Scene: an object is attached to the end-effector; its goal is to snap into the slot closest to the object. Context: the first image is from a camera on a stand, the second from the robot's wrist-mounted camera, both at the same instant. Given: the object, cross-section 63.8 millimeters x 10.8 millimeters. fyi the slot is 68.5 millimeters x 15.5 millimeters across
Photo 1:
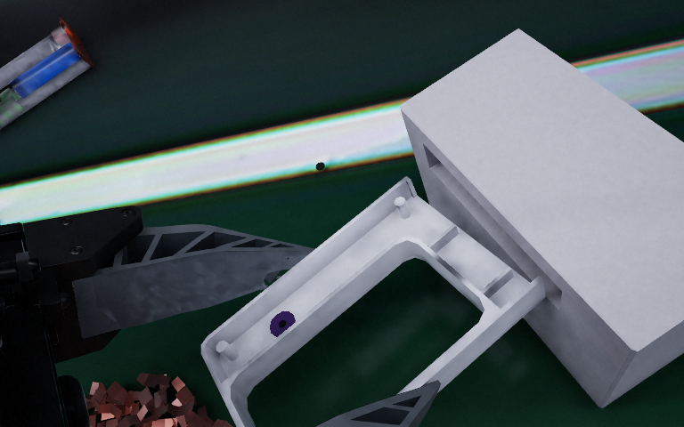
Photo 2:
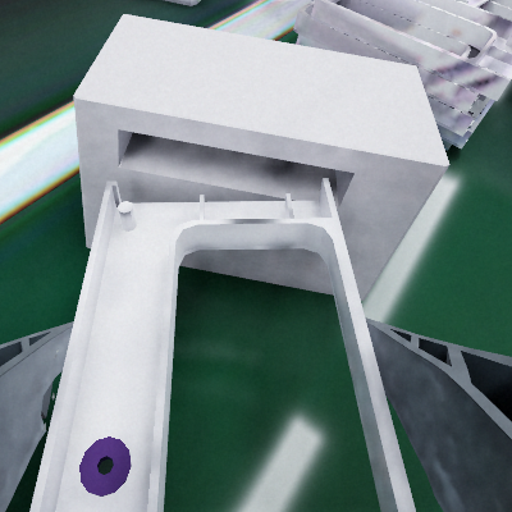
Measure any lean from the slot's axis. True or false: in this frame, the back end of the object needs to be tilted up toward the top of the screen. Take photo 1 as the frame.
True
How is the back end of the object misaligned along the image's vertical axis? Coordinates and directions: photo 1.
Tilted down
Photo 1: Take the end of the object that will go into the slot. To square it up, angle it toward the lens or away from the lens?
Toward the lens
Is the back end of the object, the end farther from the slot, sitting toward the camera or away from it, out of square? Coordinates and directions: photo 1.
Toward the camera
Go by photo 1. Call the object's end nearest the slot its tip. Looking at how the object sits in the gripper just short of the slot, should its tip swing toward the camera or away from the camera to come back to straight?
Its tip should swing 5° toward the camera.
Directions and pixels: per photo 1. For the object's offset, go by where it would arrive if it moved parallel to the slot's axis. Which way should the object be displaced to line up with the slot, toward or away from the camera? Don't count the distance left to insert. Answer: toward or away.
toward
